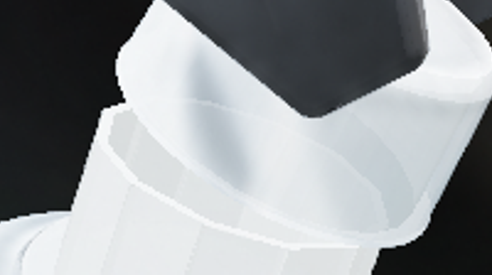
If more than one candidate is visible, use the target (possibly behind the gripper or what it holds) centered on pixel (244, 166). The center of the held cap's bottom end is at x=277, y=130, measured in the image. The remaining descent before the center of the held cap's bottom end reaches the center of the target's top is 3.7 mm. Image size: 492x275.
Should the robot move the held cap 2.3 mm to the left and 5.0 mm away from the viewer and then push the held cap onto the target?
No. That move goes the wrong way. Tilt the held cap's upper end 9° to the left and 3° away from the viewer, pivoting on its lower end. Move the held cap 2.3 mm to the left and 5.0 mm toward the viewer. Then slide it straight on.
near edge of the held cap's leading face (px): x=249, y=208
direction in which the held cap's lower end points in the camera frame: [-0.45, 0.85, 0.27]
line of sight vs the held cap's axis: 66°
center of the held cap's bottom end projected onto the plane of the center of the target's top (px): x=267, y=157
